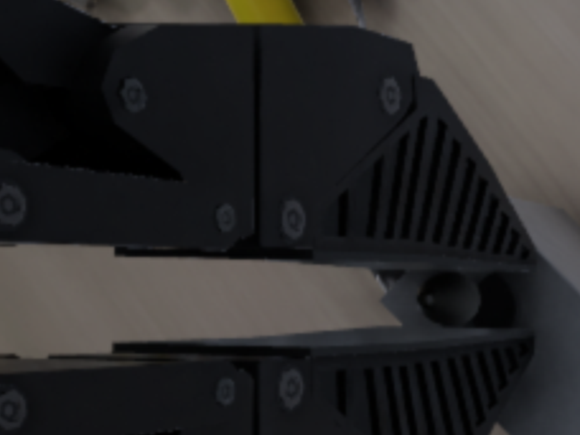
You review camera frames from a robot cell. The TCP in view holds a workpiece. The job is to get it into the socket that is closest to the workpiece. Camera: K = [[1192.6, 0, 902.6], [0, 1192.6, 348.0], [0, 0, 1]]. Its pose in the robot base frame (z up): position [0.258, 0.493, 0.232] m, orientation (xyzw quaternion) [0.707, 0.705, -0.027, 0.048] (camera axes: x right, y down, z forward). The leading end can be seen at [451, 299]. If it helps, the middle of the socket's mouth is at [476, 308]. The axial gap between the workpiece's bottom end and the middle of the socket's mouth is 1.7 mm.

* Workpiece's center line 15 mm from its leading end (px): [432, 299]
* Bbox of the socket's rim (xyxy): [437, 267, 515, 348]
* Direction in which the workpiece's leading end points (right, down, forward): [-0.17, -0.04, 0.98]
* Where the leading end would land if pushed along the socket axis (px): [456, 299]
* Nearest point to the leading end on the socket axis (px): [471, 308]
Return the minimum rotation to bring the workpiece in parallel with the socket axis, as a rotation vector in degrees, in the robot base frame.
[16, -1, 0]
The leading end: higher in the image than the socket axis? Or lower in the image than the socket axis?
Higher
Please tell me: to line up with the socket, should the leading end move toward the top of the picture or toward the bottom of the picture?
Down
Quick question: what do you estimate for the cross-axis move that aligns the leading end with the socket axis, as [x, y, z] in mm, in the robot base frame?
[1.5, 3.6, 0.0]
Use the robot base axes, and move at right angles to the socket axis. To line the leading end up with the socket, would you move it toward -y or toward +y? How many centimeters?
0.36 cm +y
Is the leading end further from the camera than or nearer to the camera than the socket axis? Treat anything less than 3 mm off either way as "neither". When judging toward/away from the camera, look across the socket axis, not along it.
Further
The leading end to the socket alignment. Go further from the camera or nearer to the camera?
Nearer
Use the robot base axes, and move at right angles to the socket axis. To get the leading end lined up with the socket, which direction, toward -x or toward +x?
+x
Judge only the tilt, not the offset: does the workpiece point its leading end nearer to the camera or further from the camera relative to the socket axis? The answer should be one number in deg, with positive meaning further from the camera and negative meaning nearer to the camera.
16
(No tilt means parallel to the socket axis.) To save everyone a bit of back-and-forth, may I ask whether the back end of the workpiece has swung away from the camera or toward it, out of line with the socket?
Toward
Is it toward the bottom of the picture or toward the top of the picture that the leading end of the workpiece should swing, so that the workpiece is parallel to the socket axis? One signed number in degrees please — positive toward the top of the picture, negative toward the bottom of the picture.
-1
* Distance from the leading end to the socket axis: 0.39 cm
